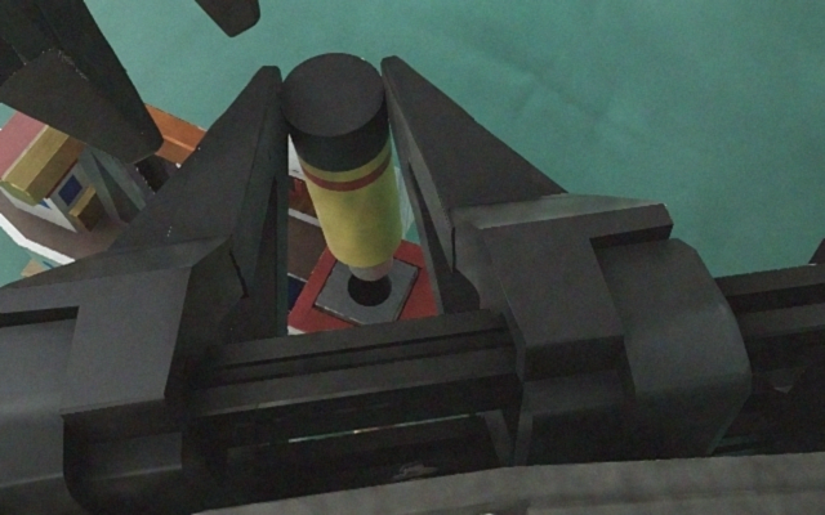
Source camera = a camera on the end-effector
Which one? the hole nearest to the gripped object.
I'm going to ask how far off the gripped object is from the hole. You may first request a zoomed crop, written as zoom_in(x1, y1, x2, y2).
zoom_in(290, 130, 470, 310)
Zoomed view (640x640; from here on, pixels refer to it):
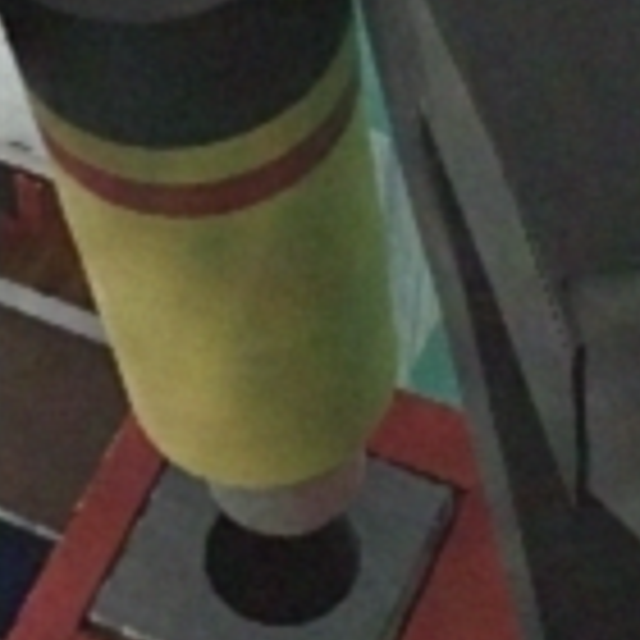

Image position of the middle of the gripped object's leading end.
x=289, y=476

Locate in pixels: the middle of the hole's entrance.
x=282, y=554

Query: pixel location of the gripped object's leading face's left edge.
x=218, y=482

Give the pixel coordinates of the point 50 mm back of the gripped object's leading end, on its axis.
x=218, y=173

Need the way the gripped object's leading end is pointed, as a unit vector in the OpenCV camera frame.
[0.05, 0.44, 0.90]

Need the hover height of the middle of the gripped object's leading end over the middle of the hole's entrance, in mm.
13.6 mm

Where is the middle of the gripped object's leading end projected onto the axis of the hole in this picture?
x=279, y=490

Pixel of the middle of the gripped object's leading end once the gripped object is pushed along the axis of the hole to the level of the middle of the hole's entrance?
x=292, y=540

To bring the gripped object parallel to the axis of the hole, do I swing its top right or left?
Right

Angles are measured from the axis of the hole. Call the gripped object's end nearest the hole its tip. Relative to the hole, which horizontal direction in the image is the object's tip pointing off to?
Right

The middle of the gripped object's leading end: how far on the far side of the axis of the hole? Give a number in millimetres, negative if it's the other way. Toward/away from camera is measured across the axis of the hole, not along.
1.4

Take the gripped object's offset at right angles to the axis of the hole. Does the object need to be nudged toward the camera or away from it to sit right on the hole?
Toward it

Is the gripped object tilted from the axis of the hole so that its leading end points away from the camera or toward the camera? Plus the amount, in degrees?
Away, 0.9°

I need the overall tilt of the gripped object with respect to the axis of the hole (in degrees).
4.8°
